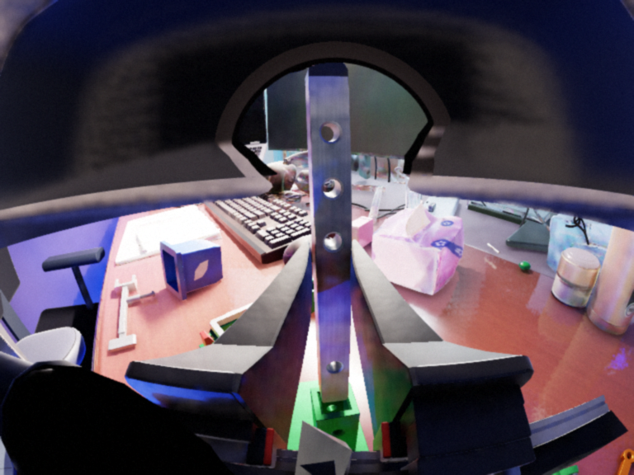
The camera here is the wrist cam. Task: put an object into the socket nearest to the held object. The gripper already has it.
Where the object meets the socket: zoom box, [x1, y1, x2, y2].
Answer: [270, 320, 390, 440]
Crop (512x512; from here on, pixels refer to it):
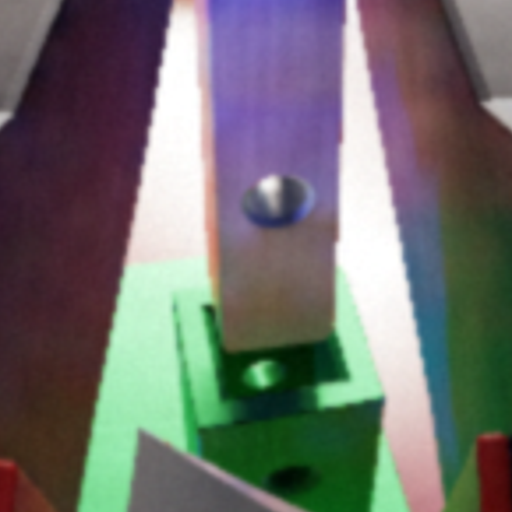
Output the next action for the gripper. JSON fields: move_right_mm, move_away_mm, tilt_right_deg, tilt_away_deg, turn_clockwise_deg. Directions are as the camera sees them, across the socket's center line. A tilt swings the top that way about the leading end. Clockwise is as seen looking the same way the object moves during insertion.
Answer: {"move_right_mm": 0.6, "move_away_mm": 0.2, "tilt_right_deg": 0, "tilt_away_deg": -4, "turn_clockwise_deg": -2}
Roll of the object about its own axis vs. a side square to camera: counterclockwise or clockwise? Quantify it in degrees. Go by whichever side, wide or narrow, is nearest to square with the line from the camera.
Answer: Counterclockwise, 9°
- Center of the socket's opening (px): (274, 343)
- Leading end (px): (269, 313)
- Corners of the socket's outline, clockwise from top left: (205, 307), (320, 290), (346, 378), (224, 398)
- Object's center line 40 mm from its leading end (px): (267, 74)
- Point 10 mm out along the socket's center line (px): (274, 298)
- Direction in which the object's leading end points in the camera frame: [0.04, 0.95, 0.30]
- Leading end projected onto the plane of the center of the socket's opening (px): (269, 344)
